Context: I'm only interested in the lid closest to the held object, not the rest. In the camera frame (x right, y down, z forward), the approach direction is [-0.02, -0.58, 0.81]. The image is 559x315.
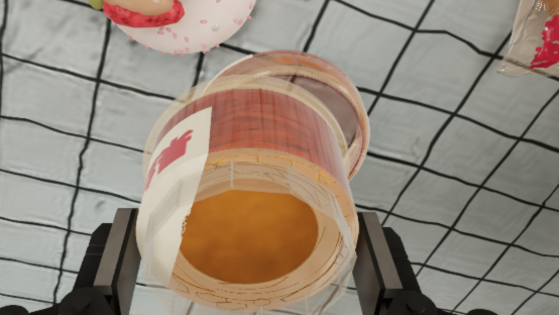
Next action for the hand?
Tilt the held object's rear end 2.7° further from the camera, pivoting on its leading end. Move the held object 15.4 mm to the right and 3.6 mm nearer to the camera. Then slide it straight on.
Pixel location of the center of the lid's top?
(281, 147)
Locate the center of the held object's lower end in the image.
(246, 163)
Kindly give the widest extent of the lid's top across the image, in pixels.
176
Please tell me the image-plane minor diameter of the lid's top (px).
142
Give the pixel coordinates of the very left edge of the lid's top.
(193, 154)
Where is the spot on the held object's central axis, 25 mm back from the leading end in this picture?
(247, 201)
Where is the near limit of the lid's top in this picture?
(277, 68)
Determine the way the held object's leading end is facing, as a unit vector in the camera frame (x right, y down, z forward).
[-0.02, -0.54, 0.84]
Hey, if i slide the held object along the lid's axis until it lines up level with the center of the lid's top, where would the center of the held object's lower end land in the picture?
(246, 157)
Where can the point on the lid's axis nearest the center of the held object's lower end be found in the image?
(282, 153)
